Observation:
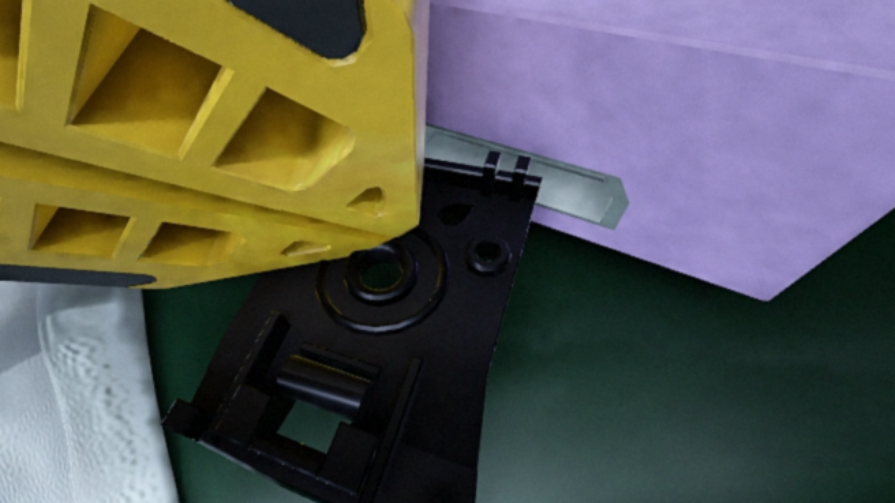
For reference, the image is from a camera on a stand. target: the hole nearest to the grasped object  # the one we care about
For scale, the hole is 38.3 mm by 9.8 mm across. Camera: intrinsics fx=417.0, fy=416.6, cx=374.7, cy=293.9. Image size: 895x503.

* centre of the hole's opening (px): (501, 170)
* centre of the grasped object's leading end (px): (426, 160)
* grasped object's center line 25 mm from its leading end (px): (371, 282)
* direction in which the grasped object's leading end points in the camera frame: [0.37, -0.83, 0.42]
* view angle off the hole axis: 44°
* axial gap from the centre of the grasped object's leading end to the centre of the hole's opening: 10.9 mm
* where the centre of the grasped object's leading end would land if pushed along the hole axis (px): (456, 121)
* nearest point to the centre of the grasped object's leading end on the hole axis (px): (475, 210)
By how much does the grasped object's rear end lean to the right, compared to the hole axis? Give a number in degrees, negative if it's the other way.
+10
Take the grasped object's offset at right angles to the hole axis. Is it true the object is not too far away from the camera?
Yes
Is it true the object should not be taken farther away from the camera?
No
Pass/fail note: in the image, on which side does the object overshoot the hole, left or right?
Left
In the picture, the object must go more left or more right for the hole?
More right
